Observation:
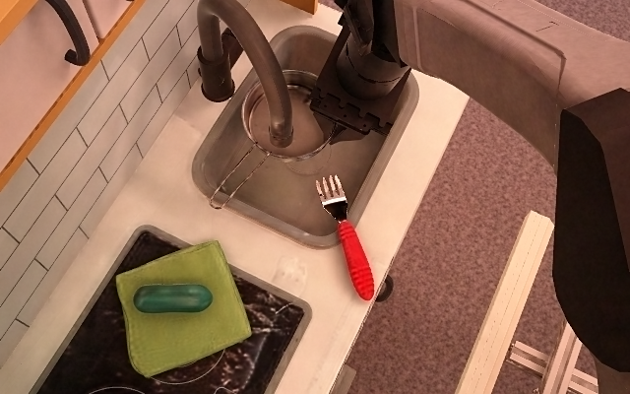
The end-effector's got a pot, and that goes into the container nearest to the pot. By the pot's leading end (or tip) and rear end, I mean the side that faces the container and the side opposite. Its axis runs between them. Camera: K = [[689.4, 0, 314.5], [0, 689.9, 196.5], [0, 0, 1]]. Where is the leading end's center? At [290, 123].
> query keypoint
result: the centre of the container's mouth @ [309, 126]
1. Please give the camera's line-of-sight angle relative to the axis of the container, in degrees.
30°

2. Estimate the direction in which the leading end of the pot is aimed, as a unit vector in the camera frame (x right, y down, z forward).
[-0.04, 0.32, 0.95]

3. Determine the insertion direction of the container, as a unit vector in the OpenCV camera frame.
[-0.04, 0.41, 0.91]

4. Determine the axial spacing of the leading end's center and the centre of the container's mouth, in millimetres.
5 mm

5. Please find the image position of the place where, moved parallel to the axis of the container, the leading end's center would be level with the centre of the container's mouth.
[290, 125]

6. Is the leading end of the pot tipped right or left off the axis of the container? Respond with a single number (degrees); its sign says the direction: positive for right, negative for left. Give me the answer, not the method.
0

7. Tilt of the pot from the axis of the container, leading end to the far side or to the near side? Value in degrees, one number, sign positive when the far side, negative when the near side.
+5

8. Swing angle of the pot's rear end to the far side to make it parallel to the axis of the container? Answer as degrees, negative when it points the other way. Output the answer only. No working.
+5
